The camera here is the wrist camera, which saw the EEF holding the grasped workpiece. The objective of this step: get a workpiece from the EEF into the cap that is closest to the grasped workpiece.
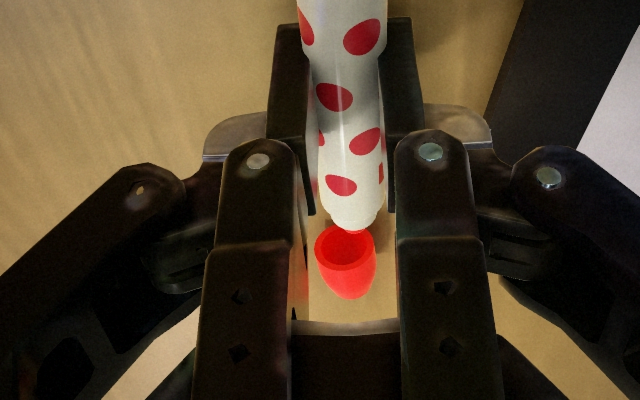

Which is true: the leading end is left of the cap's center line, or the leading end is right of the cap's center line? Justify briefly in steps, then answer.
Leading end at [354, 225], cap at [343, 246]
Gap along the axis ≈ 10.5 mm
Pushed straight in, it lands at [358, 248]
Its miss has a component of 14.3 px right
Scale that way ≈ 3.48 px/mm
Offset = 14.3 / 3.48 = 4.1 mm
So: Right
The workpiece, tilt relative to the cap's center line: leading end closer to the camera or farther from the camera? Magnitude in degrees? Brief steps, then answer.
If it were straight, the workpiece would be seen about 39° from end-on
It's seen about 32° from end-on
Its tail end leans 39 - 32 = 7° closer to the camera, so its leading end points farther from the camera
So: Farther, 7°
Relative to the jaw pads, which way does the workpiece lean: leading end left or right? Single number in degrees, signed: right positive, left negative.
-1
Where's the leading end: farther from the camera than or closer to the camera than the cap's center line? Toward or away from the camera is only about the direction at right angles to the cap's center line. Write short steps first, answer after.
Leading end at [354, 225], cap at [343, 246]
Gap along the axis ≈ 10.5 mm
Pushed straight in, it lands at [358, 248]
Its miss has a component of 5.6 px closer to the camera
Scale that way ≈ 2.76 px/mm
Offset = 5.6 / 2.76 = 2.0 mm
So: Closer
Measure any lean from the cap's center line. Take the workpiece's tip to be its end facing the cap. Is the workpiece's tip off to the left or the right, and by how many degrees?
The left, 4°
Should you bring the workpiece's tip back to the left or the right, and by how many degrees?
The right, 4°
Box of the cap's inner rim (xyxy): [321, 228, 366, 264]
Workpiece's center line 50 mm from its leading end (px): [347, 104]
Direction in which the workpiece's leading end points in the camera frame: [0.07, 0.56, 0.82]
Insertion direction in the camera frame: [0.15, 0.65, 0.74]
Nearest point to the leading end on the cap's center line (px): [338, 223]
